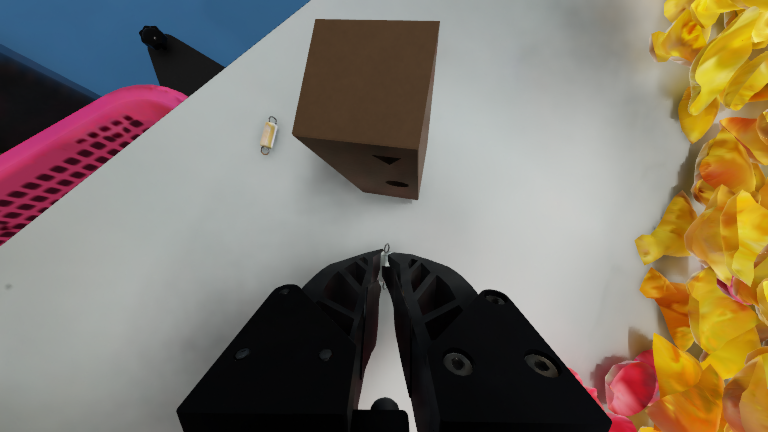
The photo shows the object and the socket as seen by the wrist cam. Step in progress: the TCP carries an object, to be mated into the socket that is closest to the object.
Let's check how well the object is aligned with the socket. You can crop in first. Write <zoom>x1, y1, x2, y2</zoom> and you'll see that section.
<zoom>260, 150, 450, 340</zoom>
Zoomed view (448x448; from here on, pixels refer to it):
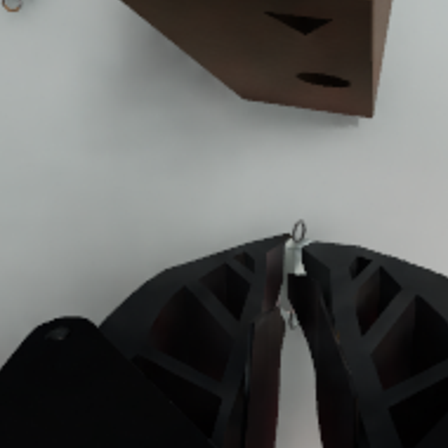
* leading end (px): [299, 219]
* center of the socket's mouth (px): [323, 80]
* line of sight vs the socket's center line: 78°
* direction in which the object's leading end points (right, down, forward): [0.04, -0.99, -0.16]
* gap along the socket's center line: 30.2 mm
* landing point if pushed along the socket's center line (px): [322, 87]
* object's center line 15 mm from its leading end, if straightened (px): [288, 286]
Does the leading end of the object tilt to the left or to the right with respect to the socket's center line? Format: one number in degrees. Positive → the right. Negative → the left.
-7
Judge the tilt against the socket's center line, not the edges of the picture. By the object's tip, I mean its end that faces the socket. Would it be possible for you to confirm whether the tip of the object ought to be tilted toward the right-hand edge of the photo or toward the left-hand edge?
It ought to be tilted toward the right-hand edge.
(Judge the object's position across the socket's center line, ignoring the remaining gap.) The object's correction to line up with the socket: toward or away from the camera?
Toward
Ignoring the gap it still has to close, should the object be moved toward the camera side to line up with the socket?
Yes
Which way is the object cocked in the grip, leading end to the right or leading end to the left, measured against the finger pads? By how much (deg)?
1° right
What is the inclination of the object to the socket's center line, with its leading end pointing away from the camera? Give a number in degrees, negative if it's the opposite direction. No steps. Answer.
-13
